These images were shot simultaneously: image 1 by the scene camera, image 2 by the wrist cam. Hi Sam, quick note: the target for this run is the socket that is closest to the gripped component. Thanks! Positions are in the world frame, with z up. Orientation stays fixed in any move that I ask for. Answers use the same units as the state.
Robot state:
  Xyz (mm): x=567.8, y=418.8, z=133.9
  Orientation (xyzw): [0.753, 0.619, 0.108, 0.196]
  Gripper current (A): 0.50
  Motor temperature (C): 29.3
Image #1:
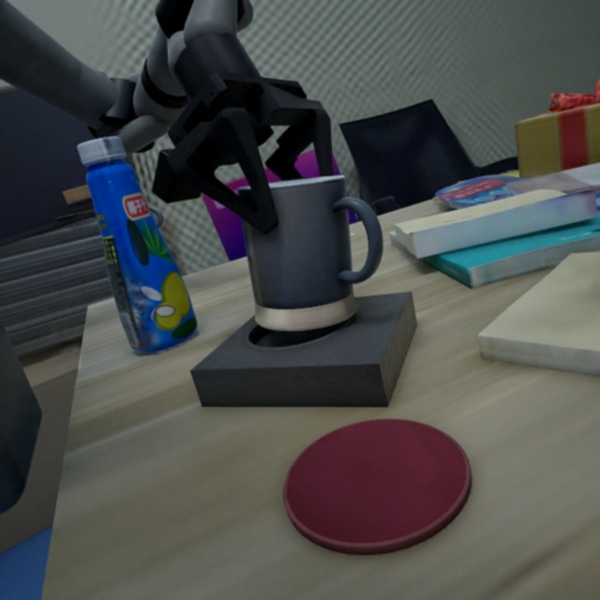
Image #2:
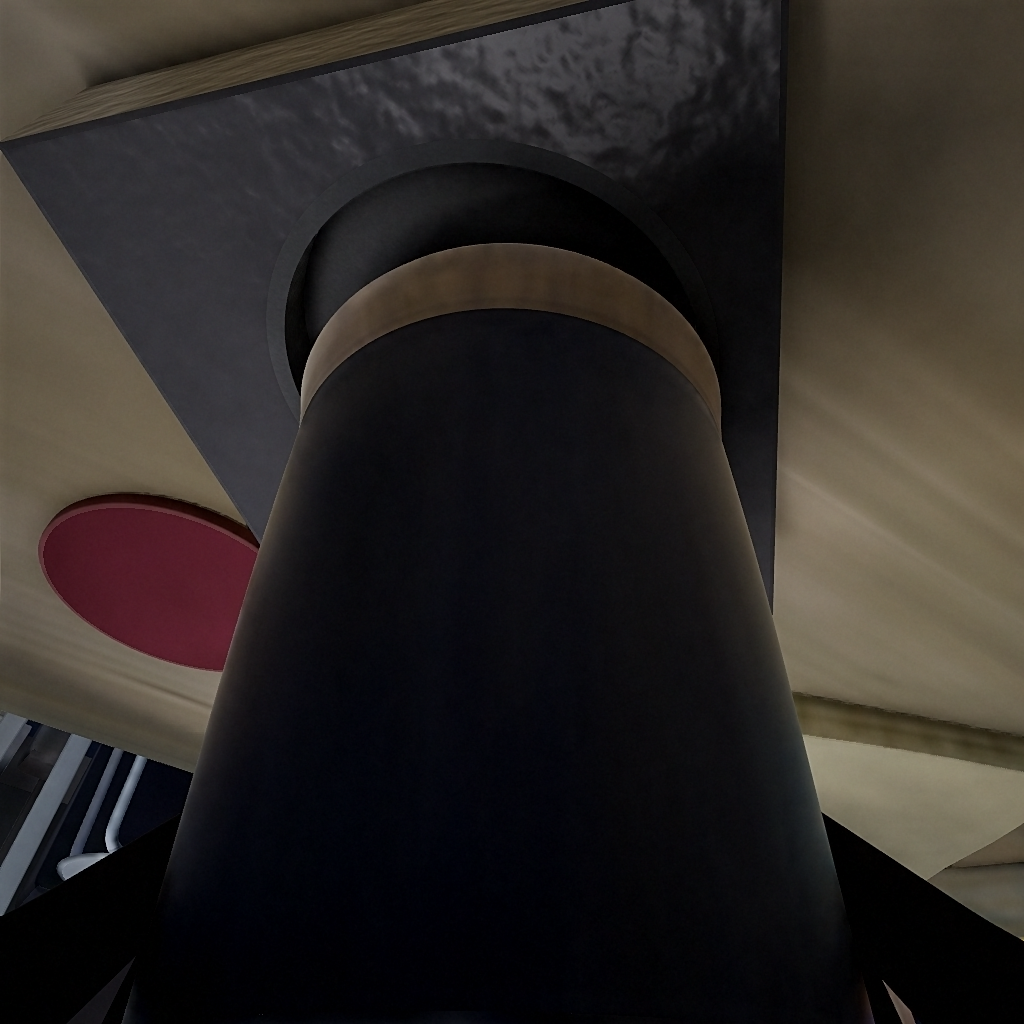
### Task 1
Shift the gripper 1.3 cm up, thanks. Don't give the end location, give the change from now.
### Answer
x=0.0, y=0.0, z=13.0
